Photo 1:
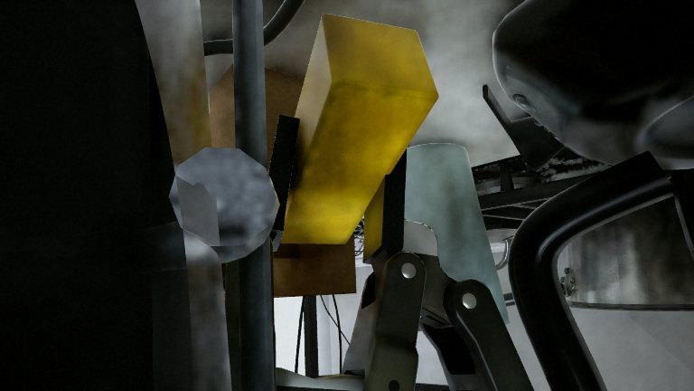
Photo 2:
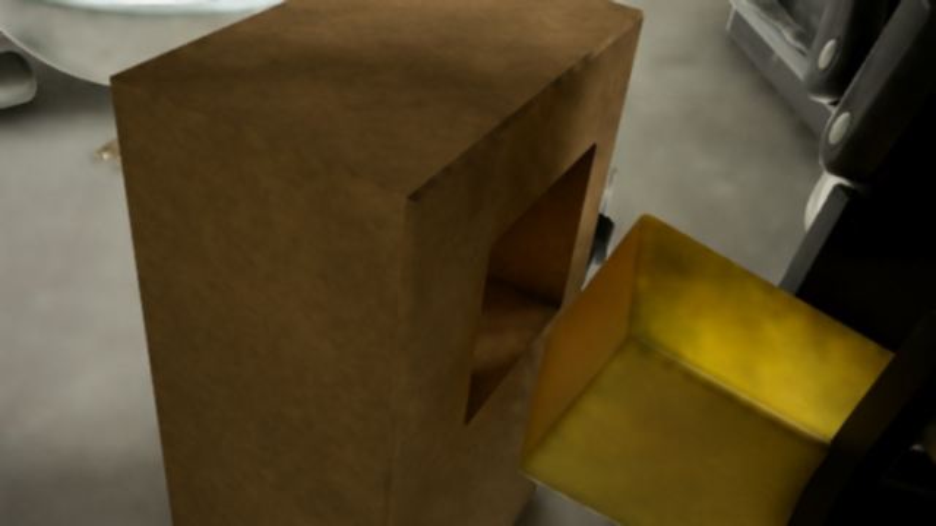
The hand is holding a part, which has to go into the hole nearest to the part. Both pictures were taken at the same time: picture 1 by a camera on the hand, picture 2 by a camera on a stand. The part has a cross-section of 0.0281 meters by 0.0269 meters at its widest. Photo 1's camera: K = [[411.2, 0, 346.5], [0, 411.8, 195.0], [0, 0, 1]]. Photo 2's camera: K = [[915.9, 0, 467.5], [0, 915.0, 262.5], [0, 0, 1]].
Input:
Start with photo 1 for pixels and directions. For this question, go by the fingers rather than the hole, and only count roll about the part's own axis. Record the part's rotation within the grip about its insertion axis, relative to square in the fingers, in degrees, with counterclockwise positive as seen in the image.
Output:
+10°
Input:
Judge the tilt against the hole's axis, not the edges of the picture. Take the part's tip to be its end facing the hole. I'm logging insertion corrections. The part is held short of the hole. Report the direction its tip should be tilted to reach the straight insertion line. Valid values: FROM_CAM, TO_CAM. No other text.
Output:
TO_CAM
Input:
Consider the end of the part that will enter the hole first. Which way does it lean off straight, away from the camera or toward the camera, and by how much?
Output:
Away from the camera, 10°
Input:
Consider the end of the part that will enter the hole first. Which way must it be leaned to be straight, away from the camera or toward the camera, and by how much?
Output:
Toward the camera, 10°
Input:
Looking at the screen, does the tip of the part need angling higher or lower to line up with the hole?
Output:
Higher
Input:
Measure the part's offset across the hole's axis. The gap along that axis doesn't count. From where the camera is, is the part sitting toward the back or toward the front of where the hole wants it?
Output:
back
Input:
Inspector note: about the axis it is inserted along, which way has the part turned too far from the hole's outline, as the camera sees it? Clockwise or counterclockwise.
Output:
clockwise
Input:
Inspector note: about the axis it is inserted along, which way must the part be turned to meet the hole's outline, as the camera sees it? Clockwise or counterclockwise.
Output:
counterclockwise
